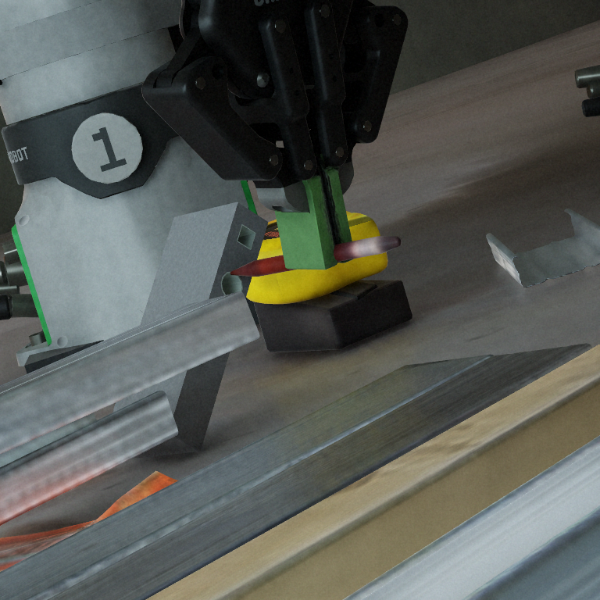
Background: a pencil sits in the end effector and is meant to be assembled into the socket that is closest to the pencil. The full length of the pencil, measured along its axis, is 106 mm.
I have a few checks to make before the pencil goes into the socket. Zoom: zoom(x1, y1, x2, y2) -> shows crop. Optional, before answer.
zoom(190, 220, 290, 320)
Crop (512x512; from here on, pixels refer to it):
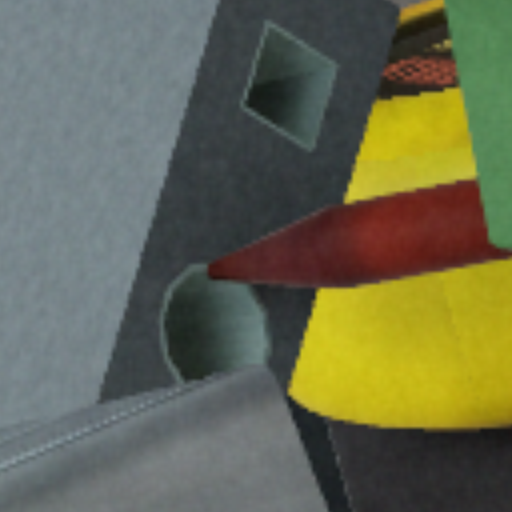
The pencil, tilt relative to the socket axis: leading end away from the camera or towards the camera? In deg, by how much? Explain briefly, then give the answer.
Leading end at [210, 272]
30 mm back along its center line: [440, 228]
If it were straight, that would be at [443, 224]
The difference has a component of 4.2 px towards the camera
At about 9.04 px/mm, that's 4.2 / 9.04 = 0.5 mm
Its back end leans asin(0.5 / 30) = 1° that way, so its leading end points away from the camera
So: away, 1°
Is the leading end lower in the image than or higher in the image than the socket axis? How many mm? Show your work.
Leading end at [210, 272], socket at [215, 334]
Gap along the axis ≈ 0.1 mm
Pushed straight in, it lands at [209, 272]
Its miss has a component of 61.7 px up in the image
Scale that way ≈ 11.87 px/mm
Offset = 61.7 / 11.87 = 5.2 mm
So: higher, 5.2 mm
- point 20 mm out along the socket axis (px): [369, 303]
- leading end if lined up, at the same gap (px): [216, 334]
